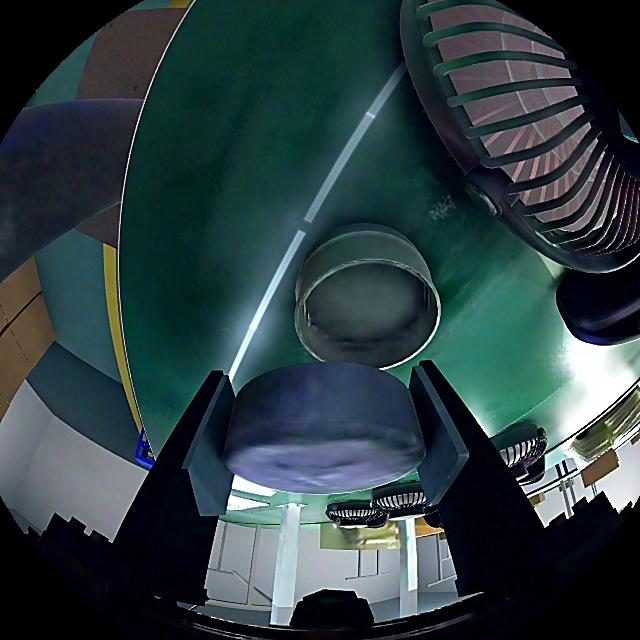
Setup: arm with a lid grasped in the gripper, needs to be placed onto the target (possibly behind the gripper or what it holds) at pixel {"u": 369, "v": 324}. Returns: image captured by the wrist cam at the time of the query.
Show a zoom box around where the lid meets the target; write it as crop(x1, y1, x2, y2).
crop(240, 130, 630, 520)
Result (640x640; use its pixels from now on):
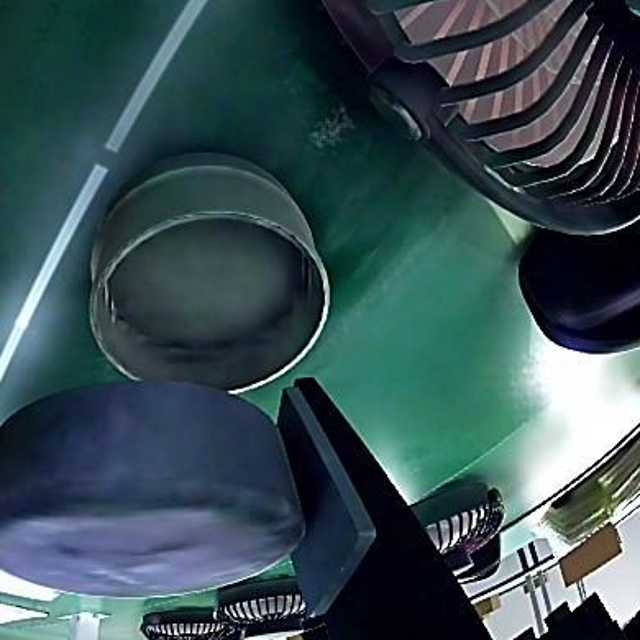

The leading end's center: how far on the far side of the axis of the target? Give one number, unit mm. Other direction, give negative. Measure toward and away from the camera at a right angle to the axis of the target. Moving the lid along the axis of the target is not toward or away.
+14.9

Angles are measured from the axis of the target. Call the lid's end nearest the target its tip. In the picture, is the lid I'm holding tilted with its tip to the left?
Yes

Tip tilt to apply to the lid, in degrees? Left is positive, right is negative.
-4°
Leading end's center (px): (137, 476)
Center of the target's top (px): (212, 319)
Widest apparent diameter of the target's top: 241 px
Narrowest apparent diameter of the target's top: 187 px
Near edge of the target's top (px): (213, 205)
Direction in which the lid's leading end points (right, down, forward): [-0.02, -0.62, 0.78]
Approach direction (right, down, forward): [0.05, -0.64, 0.77]

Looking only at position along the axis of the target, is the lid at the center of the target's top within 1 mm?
No
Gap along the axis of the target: 32.6 mm
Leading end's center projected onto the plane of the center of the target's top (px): (142, 365)
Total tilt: 4°
